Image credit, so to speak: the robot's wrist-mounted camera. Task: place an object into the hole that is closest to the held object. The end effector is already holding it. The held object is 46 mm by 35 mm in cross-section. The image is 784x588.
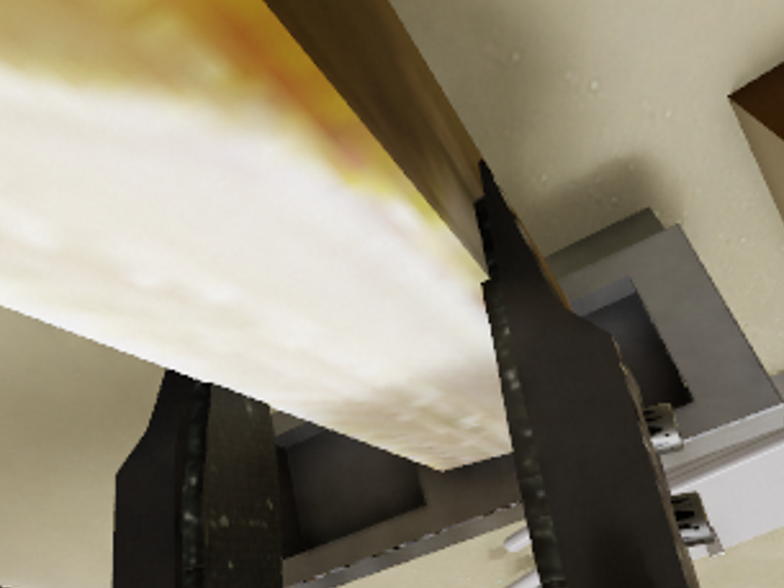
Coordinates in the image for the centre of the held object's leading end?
(506, 387)
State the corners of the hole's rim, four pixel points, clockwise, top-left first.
(468, 348), (629, 275), (695, 401), (511, 472)
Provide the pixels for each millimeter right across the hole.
3.8
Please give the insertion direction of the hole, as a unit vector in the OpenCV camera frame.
[0.46, 0.35, 0.82]
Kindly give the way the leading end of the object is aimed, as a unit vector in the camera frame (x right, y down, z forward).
[0.44, 0.34, 0.83]
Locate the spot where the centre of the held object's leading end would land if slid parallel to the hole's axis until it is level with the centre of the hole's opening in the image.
(510, 390)
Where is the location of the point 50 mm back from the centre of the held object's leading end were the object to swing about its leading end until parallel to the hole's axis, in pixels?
(432, 327)
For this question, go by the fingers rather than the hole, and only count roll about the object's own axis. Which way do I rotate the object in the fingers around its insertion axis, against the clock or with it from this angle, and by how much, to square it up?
With the clock, 2.1°
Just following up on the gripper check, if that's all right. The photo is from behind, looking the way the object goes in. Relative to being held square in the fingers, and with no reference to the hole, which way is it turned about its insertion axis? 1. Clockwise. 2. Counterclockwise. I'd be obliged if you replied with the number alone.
2
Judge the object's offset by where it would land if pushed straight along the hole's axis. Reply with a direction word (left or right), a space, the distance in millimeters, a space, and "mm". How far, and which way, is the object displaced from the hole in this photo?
left 17 mm
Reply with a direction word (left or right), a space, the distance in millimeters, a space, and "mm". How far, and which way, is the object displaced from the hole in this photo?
left 17 mm
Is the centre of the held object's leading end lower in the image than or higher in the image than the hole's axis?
Lower
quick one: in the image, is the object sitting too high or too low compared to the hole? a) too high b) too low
b
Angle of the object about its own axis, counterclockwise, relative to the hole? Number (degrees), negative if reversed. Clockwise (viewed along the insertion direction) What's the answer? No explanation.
-6.0
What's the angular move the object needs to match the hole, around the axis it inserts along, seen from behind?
6.0 degrees counterclockwise
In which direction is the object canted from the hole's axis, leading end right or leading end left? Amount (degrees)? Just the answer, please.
Left, 1.2 deg
